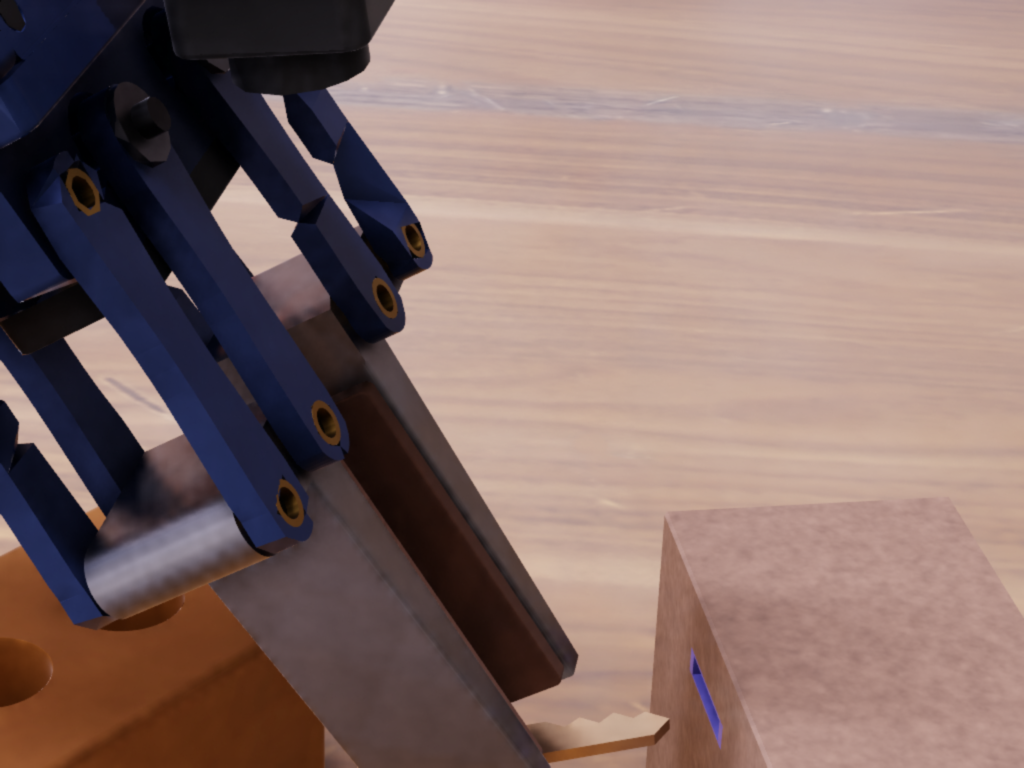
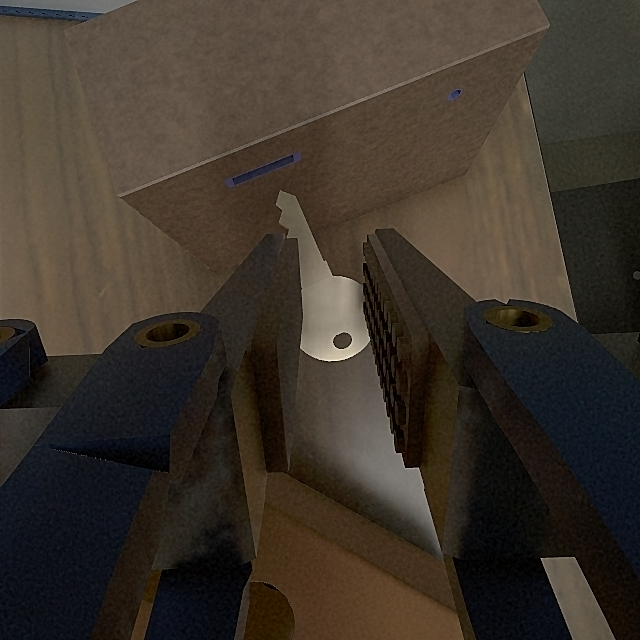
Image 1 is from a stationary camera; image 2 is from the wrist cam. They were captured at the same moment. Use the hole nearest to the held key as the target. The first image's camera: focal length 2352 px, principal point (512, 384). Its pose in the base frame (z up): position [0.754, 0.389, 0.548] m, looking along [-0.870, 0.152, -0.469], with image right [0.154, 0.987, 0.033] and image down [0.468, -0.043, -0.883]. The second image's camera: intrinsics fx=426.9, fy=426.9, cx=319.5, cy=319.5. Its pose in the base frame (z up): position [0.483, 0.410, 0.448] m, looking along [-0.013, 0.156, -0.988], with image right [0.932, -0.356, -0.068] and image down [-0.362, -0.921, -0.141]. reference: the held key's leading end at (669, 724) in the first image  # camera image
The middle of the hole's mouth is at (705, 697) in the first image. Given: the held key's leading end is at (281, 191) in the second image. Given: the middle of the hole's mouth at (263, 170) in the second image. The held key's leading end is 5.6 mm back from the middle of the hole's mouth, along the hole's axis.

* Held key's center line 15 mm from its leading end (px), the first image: (568, 740)
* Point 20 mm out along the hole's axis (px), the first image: (570, 706)
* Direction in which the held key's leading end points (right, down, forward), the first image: [0.98, -0.13, 0.12]
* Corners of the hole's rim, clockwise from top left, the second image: (231, 178), (292, 154), (294, 161), (234, 185)
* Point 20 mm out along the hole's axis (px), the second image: (290, 241)
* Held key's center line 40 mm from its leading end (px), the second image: (340, 337)
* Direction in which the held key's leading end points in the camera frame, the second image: [-0.37, -0.93, 0.06]
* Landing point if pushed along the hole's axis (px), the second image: (273, 172)
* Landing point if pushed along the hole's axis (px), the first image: (707, 721)
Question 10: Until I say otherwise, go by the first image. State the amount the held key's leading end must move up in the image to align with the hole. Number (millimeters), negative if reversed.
4
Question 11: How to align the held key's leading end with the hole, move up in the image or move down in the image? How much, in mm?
Up, 4 mm
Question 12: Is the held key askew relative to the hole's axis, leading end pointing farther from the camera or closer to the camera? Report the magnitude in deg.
Closer, 3°
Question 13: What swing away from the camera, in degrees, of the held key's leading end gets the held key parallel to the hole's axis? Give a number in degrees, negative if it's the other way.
3
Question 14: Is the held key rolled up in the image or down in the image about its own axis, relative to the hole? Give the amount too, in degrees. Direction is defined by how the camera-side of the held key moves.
Down, 1°
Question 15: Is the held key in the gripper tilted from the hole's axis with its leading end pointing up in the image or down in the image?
Up
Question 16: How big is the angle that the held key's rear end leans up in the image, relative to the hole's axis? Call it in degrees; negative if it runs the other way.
-5
